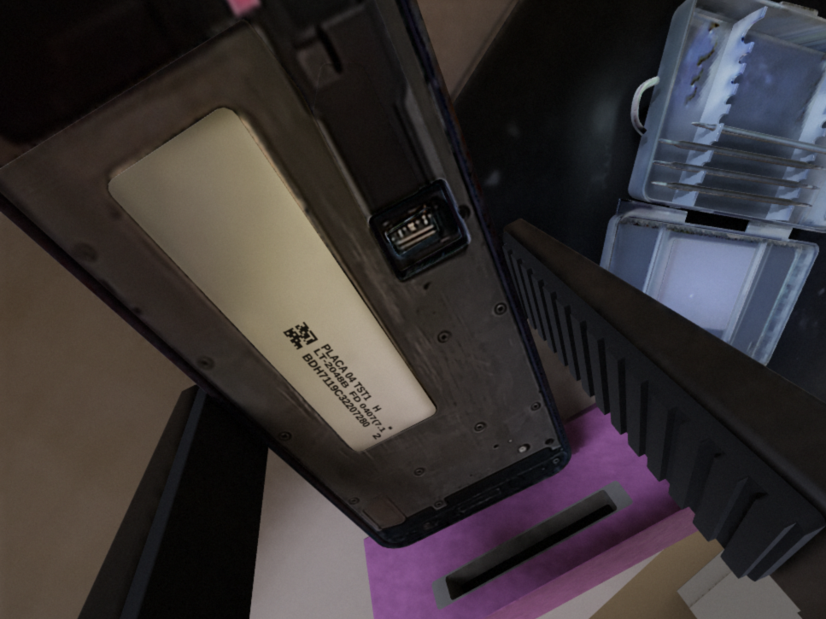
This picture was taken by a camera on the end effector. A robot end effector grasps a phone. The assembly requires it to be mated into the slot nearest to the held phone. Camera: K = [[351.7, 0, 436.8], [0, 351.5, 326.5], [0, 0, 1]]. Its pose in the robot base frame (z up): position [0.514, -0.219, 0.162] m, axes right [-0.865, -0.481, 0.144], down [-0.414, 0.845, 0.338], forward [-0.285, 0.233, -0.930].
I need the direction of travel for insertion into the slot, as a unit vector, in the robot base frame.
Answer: [-0.81, 0.49, -0.32]

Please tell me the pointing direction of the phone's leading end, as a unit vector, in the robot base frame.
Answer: [-0.80, 0.57, -0.18]

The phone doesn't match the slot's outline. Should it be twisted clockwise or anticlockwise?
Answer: anticlockwise

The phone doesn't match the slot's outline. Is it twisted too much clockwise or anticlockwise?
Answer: clockwise

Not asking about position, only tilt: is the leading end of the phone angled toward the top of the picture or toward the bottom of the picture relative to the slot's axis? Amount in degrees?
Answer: 9 degrees down

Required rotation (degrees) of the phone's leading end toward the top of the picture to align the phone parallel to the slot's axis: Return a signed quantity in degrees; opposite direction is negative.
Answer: 9

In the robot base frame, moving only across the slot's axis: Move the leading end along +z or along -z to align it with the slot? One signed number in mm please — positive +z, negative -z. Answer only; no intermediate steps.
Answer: 9

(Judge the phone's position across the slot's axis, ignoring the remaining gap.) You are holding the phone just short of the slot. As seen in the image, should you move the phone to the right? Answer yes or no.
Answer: Yes

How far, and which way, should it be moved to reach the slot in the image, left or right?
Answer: 8 mm right

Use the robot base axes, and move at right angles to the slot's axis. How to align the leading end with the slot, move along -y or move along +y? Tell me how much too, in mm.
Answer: 3 mm -y

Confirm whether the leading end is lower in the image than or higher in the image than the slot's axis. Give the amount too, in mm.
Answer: 7 mm higher

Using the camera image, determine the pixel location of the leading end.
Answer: (479, 501)

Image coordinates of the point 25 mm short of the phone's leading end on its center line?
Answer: (452, 461)

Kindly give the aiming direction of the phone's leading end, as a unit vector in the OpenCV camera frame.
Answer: [0.40, 0.75, 0.53]

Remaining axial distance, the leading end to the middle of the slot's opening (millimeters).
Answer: 31 mm

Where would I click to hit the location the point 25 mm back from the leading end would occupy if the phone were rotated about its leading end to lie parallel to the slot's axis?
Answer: (451, 473)

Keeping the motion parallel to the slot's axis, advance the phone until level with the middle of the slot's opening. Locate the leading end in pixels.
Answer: (505, 526)
